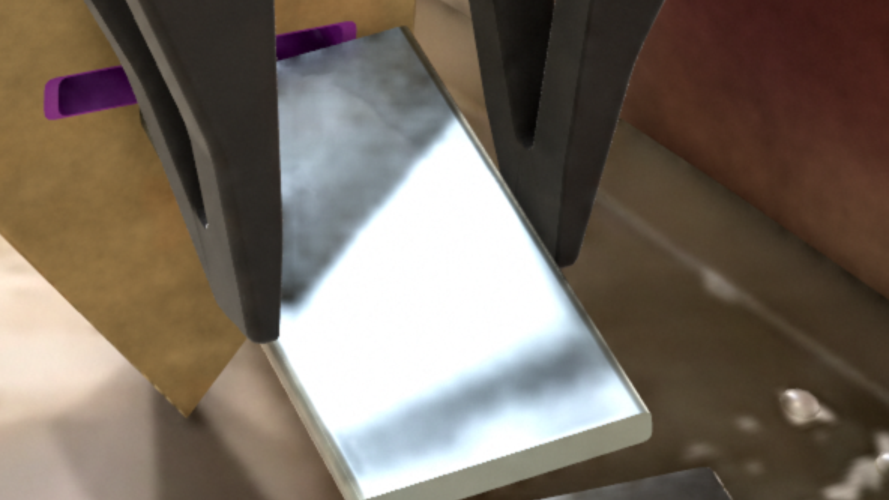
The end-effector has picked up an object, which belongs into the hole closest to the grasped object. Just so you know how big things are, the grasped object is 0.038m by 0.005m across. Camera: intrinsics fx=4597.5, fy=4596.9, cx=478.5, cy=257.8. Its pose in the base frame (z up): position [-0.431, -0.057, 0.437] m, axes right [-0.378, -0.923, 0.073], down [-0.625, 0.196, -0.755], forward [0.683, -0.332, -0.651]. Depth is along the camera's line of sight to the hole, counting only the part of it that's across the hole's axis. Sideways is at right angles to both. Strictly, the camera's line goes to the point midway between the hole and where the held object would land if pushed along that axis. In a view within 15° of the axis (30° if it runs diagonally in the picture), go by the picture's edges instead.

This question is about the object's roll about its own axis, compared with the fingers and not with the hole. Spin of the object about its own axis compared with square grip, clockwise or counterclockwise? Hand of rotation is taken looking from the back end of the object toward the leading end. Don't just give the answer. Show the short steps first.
Across its leading end, its midline runs from [139, 115] to [410, 38]
Square in the fingers, that would run from [139, 106] to [410, 47]
So it's rolled about 5° counterclockwise
=> Counterclockwise

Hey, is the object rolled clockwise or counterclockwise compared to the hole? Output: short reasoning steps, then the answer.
Across its leading end, its midline runs from [139, 115] to [410, 38]
Matched to the hole, that would run from [139, 103] to [410, 50]
So it's rolled about 6° counterclockwise
=> Counterclockwise

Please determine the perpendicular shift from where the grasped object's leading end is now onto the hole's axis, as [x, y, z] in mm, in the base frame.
[0.0, 10.4, 3.3]

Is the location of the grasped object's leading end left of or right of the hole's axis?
Right

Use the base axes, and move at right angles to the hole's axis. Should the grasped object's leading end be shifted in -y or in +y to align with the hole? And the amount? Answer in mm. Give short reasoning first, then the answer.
Move right ≈ -8.0 mm, along [0.00, -0.91, 0.42]
Move away from the camera ≈ -7.3 mm, along [0.00, -0.42, -0.91]
y: -8.0 × -0.91 + -7.3 × -0.42 = 10.3 mm
=> +y, 10.3 mm

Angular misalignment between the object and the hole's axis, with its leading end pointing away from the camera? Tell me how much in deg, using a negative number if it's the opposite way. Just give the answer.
1

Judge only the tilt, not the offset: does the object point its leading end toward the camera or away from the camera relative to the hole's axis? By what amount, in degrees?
Away, 1°

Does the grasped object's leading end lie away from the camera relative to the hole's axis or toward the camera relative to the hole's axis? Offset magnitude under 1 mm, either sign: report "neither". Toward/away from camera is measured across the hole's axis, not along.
Away

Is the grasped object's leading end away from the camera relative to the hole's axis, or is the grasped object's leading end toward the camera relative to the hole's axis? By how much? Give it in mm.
Away, 7.3 mm

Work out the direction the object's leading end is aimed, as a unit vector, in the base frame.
[1.00, -0.01, -0.01]
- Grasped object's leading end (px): [276, 76]
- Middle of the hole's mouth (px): [201, 70]
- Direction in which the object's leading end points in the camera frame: [-0.37, -0.62, 0.69]
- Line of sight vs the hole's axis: 43°
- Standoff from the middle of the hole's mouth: 0.3 mm
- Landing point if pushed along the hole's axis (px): [275, 75]
